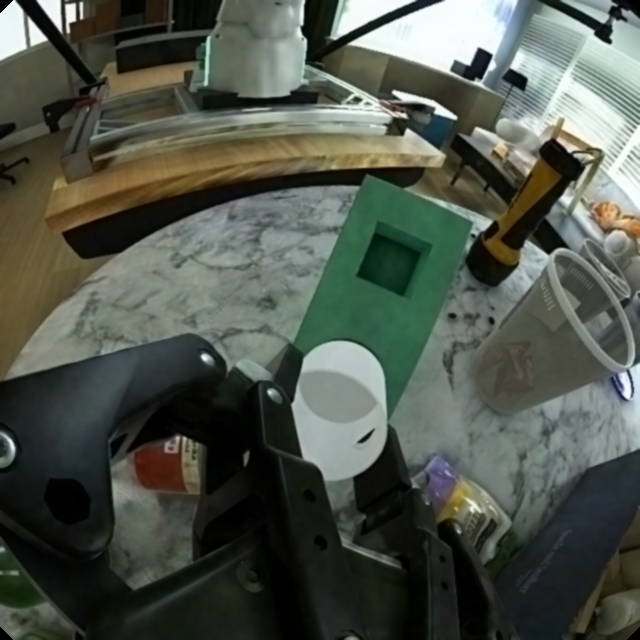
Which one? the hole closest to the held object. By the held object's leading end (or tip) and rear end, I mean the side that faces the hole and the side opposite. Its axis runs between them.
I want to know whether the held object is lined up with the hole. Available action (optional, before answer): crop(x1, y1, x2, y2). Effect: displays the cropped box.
crop(260, 290, 440, 470)
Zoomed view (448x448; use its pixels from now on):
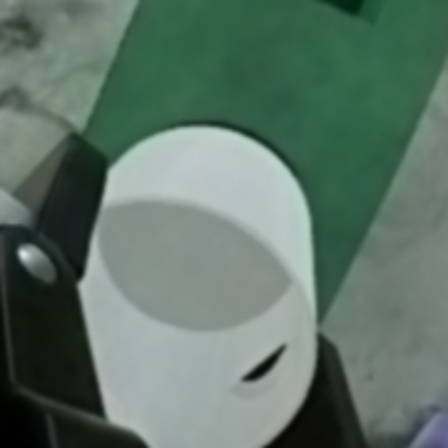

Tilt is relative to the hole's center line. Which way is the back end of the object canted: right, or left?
It's canted left.

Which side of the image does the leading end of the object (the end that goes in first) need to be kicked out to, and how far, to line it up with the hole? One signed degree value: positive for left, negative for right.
4°

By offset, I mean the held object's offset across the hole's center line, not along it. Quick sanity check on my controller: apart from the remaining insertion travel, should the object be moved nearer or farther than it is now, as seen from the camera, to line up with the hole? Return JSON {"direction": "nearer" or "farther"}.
{"direction": "farther"}

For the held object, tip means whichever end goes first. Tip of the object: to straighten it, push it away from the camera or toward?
Away

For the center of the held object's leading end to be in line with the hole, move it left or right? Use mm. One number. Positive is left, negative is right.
-0.3

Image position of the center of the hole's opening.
(202, 227)

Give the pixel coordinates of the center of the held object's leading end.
(200, 233)

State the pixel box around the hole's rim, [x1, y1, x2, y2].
[99, 121, 307, 325]

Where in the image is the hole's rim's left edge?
(96, 211)

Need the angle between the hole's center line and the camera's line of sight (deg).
16 degrees

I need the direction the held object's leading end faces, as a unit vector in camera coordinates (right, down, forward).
[0.19, -0.14, 0.97]

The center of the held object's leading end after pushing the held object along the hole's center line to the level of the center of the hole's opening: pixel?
(202, 218)

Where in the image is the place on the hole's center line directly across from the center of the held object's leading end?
(200, 242)
